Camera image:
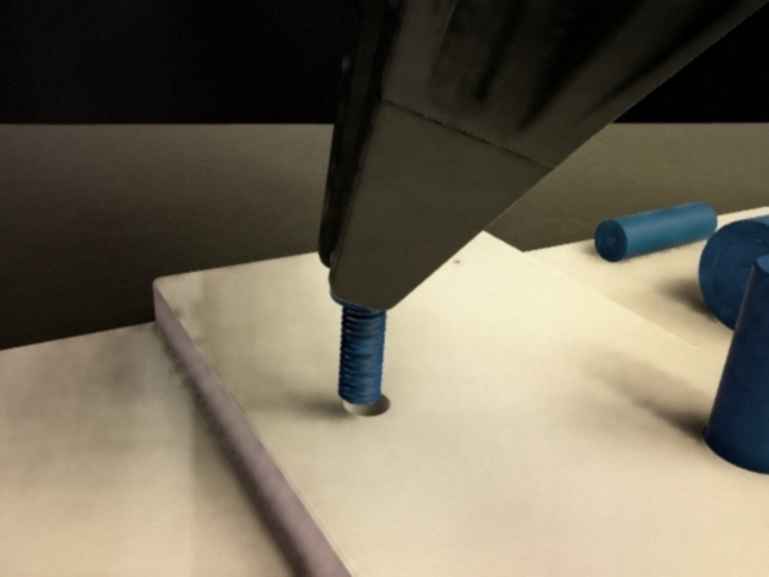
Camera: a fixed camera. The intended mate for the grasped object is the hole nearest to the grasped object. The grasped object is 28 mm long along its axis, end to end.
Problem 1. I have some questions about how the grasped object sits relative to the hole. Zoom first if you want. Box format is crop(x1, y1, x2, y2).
crop(260, 290, 470, 500)
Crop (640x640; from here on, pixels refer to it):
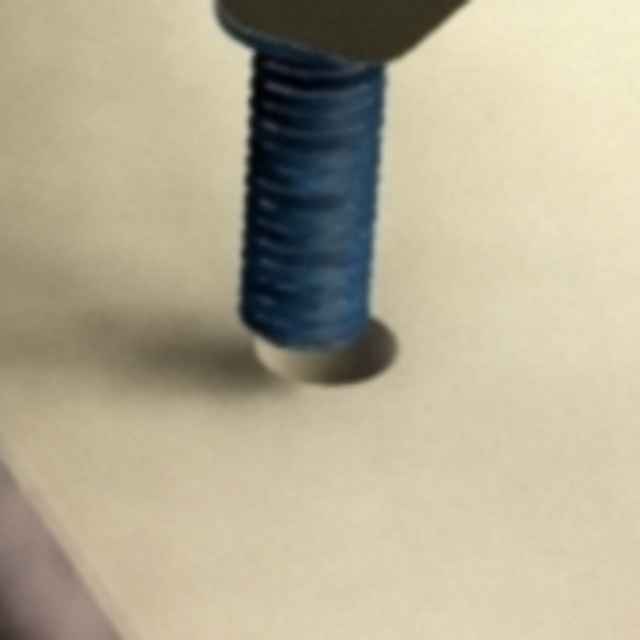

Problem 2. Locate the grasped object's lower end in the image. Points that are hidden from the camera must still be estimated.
(303, 318)

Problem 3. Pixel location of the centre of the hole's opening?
(326, 343)

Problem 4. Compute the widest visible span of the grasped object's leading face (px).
130 px

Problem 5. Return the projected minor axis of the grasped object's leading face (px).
70 px

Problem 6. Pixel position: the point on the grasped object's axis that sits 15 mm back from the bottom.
(316, 102)

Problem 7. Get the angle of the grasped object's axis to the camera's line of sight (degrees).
58°

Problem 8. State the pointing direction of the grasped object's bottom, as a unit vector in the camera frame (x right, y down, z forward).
[-0.07, 0.91, 0.40]

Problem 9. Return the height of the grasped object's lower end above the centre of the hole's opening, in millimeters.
5 mm

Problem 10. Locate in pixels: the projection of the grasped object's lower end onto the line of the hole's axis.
(329, 282)

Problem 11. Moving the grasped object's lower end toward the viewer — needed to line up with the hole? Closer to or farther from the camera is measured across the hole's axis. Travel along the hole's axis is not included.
No

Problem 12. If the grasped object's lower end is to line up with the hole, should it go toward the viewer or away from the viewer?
Away
